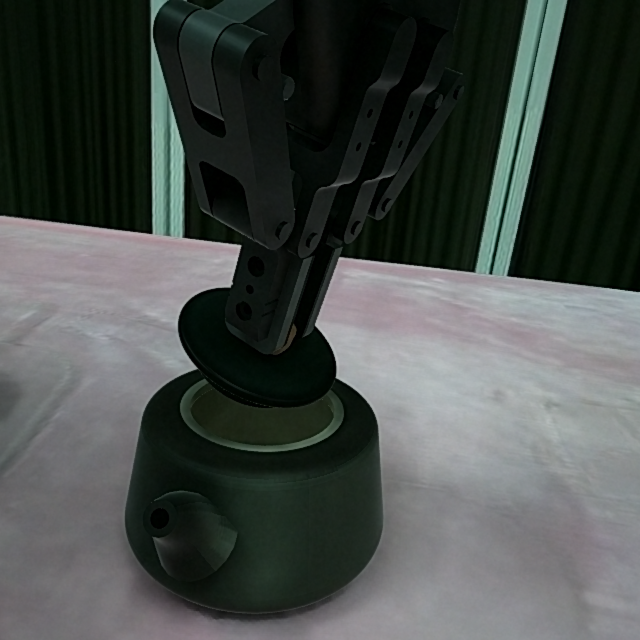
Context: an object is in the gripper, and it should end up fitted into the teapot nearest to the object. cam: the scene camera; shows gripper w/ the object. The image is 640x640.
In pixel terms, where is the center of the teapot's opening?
(263,404)
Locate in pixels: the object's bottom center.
(248,365)
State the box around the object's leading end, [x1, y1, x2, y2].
[194, 327, 300, 408]
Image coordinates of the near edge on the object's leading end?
(241,404)
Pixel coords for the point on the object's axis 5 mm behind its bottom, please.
(253,356)
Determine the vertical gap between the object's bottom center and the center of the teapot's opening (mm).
11.4 mm
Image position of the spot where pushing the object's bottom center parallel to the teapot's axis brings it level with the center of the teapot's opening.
(247,392)
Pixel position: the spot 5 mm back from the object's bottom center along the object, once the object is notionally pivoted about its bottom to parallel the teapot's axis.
(249,353)
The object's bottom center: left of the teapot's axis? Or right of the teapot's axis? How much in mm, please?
Left, 6.1 mm
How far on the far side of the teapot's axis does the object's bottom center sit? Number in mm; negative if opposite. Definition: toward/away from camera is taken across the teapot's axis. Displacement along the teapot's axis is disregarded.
8.5
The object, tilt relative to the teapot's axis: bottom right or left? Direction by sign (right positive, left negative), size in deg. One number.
-18.9
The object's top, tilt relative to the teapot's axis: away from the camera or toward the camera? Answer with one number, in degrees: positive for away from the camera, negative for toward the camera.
-14.5
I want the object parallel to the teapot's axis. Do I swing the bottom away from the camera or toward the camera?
Toward
